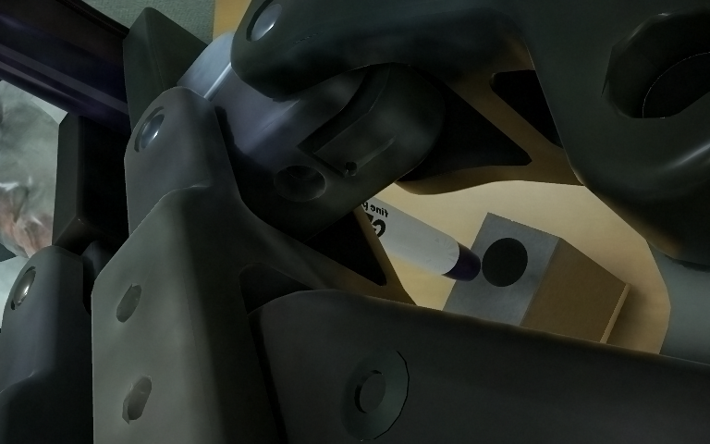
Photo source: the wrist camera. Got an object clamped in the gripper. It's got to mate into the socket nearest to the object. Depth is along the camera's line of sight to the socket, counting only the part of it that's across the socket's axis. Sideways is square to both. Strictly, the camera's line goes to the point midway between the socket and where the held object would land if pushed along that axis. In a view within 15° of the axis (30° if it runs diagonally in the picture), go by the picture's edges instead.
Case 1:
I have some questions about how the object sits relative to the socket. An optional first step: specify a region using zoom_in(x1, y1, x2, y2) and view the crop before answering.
zoom_in(350, 160, 560, 370)
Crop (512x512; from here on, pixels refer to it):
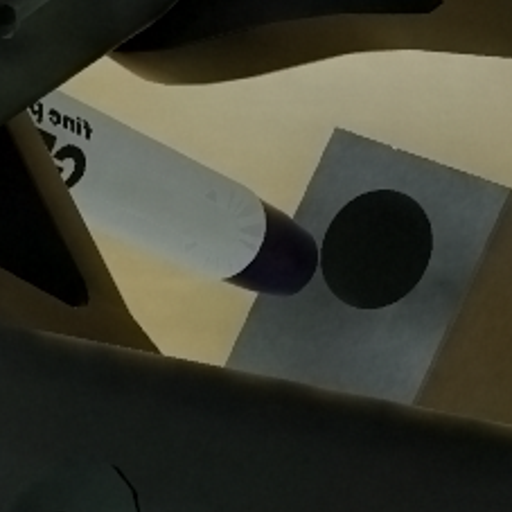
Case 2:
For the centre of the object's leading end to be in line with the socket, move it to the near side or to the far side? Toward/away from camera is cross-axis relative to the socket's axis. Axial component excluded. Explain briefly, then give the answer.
Leading end at (295, 265), socket at (375, 248)
Gap along the axis ≈ 9.4 mm
Pushed straight in, it lands at (337, 287)
Its miss has a component of 14.0 px to the far side
Scale that way ≈ 7.53 px/mm
Offset = 14.0 / 7.53 = 1.9 mm
Answer: Near side
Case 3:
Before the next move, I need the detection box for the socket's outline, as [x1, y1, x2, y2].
[320, 189, 432, 309]
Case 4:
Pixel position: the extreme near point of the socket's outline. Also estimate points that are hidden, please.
(423, 274)
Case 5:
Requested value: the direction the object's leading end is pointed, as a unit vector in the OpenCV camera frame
[0.63, 0.30, 0.71]
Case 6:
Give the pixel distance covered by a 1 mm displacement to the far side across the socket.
7.6
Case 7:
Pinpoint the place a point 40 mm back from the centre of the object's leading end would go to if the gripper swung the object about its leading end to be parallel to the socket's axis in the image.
(78, 150)
